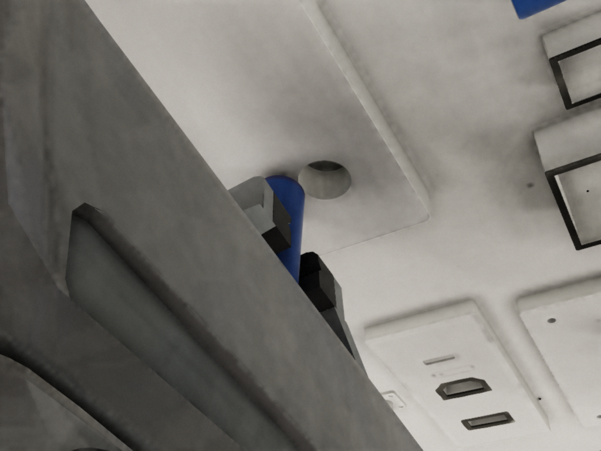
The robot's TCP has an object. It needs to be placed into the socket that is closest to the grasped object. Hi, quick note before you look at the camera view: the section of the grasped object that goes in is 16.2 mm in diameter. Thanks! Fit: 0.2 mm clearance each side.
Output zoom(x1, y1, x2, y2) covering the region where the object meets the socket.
zoom(180, 70, 440, 330)
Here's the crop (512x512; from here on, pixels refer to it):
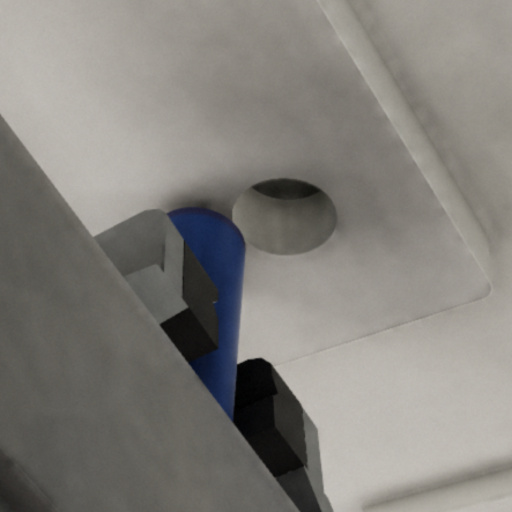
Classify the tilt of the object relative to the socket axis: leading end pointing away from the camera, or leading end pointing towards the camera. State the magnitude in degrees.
Away, 7.3 deg
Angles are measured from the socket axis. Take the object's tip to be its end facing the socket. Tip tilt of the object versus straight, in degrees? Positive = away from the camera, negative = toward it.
+7.3°
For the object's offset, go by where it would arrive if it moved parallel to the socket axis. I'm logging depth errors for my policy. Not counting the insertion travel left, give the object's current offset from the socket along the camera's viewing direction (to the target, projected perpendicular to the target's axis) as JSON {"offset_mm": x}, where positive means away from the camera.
{"offset_mm": 4.0}
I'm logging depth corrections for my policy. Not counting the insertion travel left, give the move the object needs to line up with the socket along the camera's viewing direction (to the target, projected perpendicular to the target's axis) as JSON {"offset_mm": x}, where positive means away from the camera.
{"offset_mm": -4.0}
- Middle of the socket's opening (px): (284, 218)
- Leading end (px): (196, 246)
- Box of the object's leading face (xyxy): [146, 205, 245, 284]
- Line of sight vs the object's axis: 37.5 deg
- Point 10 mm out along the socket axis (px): (282, 262)
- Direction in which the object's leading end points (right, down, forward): [0.05, -0.64, 0.77]
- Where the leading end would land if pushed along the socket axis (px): (198, 229)
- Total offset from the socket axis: 14.5 mm
